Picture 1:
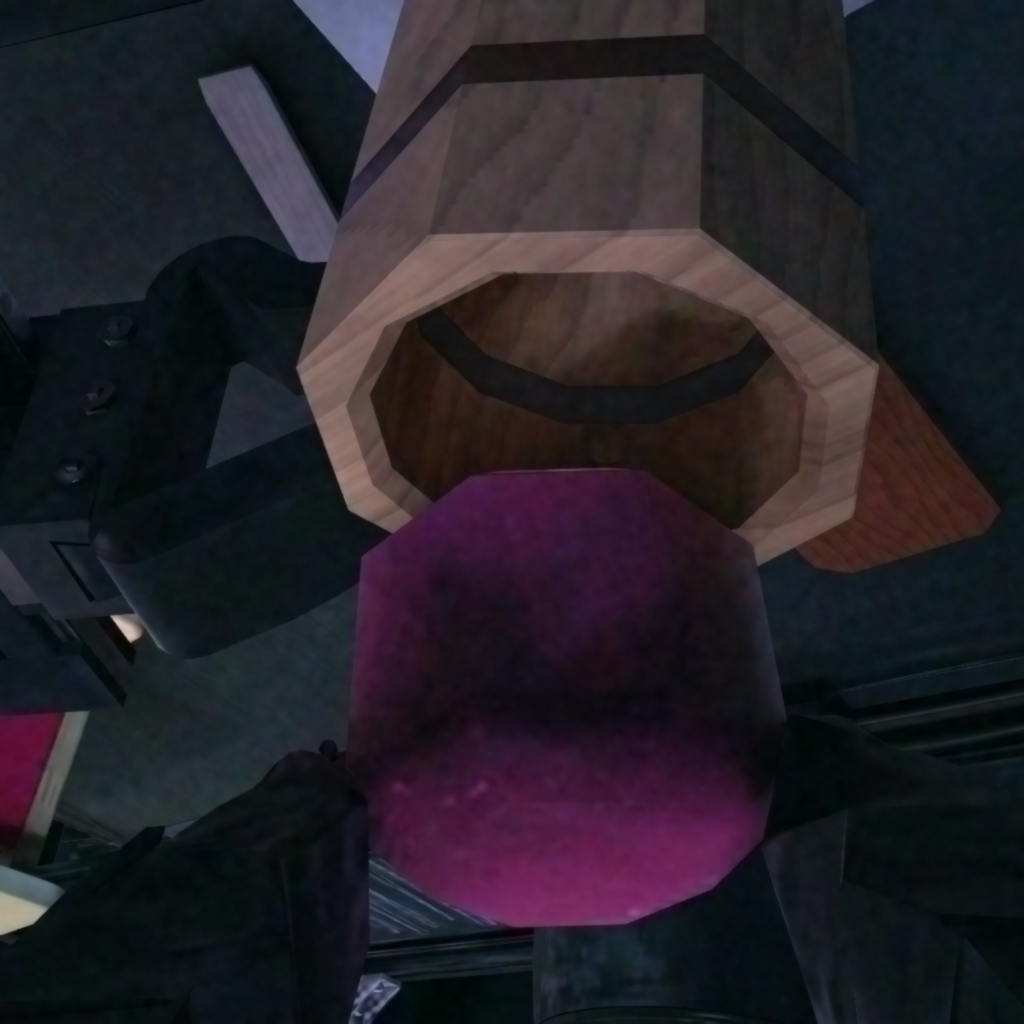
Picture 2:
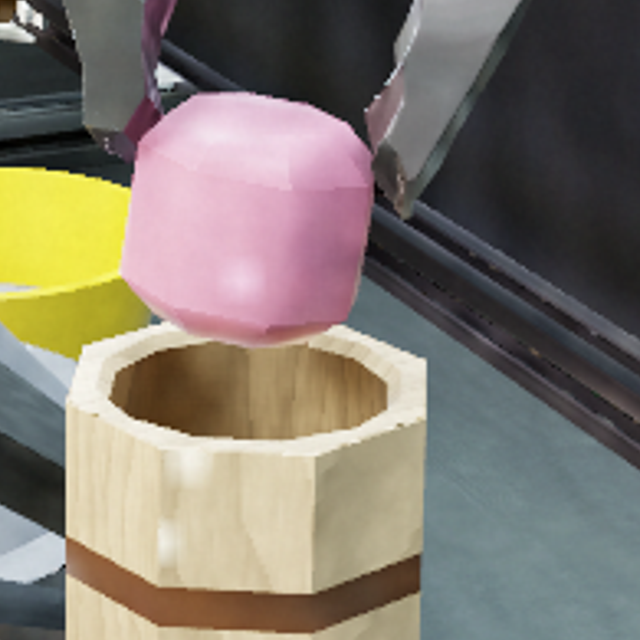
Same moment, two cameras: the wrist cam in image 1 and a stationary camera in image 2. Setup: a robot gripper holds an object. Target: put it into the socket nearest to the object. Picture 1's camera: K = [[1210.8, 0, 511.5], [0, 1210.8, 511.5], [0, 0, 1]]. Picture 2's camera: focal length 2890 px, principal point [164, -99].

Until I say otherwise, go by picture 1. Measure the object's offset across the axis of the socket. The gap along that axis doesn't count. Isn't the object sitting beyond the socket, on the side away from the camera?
Yes
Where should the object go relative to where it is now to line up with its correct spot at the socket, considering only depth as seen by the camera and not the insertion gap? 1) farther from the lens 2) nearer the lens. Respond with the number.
2
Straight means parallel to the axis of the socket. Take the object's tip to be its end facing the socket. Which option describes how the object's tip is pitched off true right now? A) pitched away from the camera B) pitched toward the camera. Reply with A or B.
A
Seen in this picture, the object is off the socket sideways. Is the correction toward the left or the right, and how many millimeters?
Toward the right, 2 mm
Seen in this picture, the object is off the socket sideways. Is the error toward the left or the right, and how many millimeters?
Toward the left, 2 mm
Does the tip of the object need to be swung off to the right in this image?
Yes.
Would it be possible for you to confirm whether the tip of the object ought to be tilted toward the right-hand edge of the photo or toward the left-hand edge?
It ought to be tilted toward the right-hand edge.
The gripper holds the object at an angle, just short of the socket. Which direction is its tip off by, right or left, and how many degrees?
Left, 7 degrees
